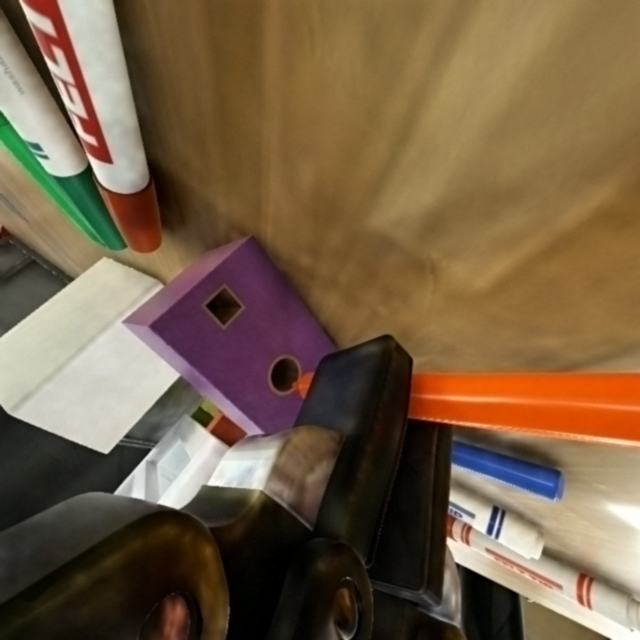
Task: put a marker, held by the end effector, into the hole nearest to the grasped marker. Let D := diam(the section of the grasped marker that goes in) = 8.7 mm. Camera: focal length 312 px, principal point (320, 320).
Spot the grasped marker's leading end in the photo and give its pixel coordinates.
(294, 385)
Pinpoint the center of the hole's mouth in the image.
(285, 374)
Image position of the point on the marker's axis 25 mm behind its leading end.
(343, 388)
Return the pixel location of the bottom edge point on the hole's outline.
(280, 391)
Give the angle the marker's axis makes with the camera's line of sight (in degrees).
32
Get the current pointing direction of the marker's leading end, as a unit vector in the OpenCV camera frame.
[-0.60, 0.13, 0.79]
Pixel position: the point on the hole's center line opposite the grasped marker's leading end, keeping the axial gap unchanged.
(289, 376)
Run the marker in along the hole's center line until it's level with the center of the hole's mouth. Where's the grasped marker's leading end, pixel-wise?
(289, 383)
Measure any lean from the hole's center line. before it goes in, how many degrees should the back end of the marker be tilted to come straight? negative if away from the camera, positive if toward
-7°
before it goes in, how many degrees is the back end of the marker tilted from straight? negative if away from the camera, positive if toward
+7°
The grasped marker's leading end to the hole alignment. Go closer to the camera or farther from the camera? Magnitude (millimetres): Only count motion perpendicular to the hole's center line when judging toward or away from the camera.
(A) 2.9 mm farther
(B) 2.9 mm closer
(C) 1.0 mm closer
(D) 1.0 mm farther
B
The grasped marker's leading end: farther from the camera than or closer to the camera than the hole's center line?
Farther
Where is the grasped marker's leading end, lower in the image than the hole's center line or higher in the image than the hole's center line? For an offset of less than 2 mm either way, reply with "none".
Lower
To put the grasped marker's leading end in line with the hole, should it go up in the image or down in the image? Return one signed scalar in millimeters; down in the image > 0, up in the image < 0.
-2.4
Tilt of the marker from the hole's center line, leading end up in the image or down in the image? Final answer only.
Down
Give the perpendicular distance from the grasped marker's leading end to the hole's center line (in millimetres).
3.8
